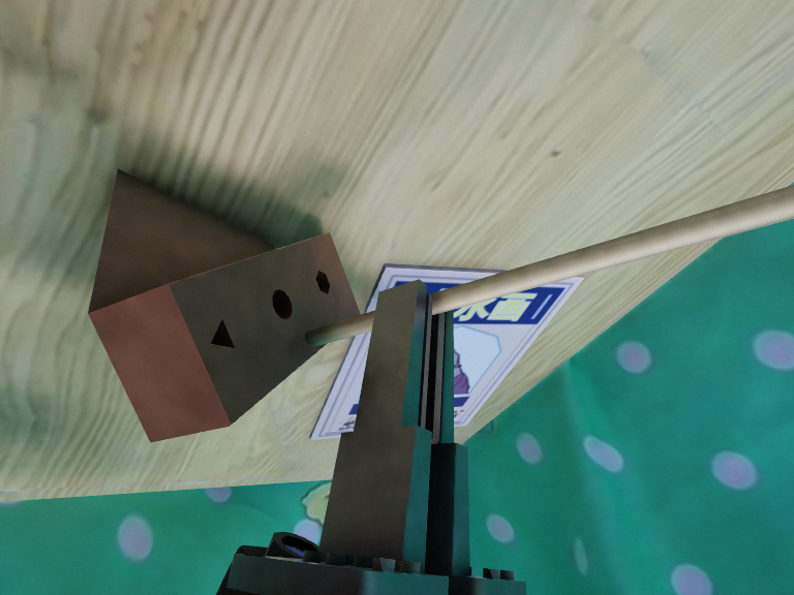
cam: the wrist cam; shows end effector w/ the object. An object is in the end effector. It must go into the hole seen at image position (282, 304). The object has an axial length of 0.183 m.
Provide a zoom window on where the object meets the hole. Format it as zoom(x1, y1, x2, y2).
zoom(220, 210, 410, 400)
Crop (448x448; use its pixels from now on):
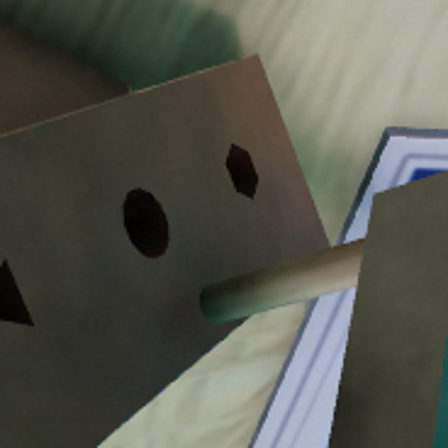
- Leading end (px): (211, 304)
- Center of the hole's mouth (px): (146, 223)
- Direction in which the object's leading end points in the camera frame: [-0.79, 0.25, 0.56]
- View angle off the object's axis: 44°
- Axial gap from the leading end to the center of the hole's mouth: 3.7 mm
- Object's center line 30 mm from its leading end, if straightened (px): (382, 257)
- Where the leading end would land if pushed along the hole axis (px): (192, 309)
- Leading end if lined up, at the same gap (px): (166, 217)
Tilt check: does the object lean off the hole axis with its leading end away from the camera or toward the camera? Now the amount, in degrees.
Away, 13°
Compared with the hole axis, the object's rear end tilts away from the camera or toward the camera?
Toward
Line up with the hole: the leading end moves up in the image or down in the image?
Up
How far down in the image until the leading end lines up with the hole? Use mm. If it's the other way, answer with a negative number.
-14.8
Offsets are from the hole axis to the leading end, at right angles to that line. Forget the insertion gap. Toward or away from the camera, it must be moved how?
Toward the camera
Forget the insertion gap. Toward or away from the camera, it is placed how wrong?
Too far away from the camera
